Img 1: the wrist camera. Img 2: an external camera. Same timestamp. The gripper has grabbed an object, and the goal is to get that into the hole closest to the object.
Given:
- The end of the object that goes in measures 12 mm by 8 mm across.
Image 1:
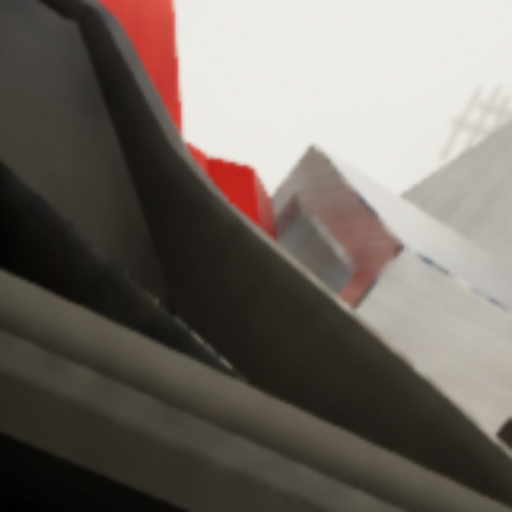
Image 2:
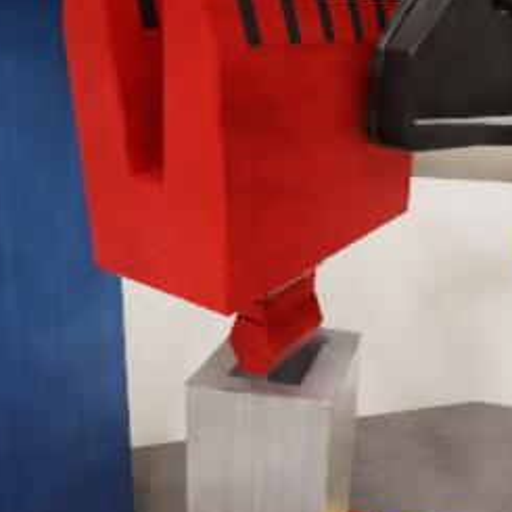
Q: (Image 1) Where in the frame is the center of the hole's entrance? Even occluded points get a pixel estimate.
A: (290, 274)
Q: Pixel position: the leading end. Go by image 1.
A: (263, 252)
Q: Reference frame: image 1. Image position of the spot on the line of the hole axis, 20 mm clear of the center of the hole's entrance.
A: (139, 185)
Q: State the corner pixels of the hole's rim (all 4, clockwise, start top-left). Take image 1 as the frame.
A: (295, 197), (352, 269), (286, 355), (232, 279)
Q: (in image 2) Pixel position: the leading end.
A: (278, 353)
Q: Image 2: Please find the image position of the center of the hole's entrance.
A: (283, 354)
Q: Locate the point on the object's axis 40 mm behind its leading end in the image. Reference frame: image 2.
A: (276, 85)
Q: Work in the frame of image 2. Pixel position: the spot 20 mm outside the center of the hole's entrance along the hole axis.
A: (287, 234)
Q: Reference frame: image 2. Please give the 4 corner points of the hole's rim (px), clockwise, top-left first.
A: (266, 329), (327, 338), (302, 384), (231, 373)
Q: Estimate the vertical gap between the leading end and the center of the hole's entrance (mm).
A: 1.9 mm
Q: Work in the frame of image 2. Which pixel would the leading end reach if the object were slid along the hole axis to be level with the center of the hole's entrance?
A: (277, 365)
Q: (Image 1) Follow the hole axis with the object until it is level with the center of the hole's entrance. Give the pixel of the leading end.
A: (277, 260)
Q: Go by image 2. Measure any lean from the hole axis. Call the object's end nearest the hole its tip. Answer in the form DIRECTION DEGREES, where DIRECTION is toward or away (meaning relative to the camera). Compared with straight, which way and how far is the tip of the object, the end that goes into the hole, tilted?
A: away 5
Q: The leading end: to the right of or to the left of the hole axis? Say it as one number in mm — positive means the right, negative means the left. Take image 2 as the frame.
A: -0.8
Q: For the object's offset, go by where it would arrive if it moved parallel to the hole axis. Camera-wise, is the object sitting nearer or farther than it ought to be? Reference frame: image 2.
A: nearer
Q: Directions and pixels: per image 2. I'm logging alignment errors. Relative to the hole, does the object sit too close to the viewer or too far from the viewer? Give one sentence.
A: It sits too close to the viewer.
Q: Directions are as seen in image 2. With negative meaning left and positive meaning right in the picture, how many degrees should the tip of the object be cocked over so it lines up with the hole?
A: -2°
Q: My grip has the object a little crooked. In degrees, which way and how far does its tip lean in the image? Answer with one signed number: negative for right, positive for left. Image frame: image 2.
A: -2°
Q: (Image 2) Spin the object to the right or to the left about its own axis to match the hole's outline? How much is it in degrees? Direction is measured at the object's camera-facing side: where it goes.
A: Right, 20°
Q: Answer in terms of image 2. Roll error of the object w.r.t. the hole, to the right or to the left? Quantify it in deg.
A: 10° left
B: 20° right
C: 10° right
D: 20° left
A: D
